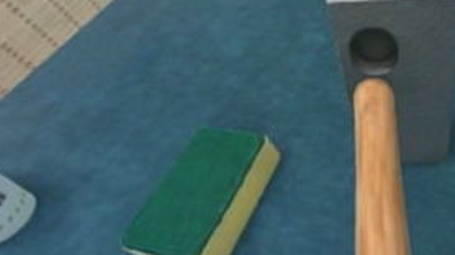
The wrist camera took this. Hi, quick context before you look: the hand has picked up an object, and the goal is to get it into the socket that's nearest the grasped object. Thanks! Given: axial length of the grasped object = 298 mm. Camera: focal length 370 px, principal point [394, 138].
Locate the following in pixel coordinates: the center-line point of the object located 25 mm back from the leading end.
[375, 131]

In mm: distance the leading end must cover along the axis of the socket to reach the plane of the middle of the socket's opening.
22 mm

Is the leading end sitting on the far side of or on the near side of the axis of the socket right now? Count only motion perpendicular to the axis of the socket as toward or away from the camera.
far side

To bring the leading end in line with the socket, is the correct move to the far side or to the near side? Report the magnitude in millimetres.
11 mm to the near side

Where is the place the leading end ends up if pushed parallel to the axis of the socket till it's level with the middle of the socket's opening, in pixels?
[374, 68]

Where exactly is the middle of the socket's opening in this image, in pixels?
[373, 52]

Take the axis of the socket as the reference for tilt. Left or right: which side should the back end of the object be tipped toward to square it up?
Left

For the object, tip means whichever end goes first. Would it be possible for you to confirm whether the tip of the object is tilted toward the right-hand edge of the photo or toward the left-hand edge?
It is tilted toward the left-hand edge.

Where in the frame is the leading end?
[373, 96]

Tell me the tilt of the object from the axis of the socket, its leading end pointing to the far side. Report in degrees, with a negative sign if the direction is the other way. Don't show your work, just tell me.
+5.5

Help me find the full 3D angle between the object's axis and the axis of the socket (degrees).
6.5
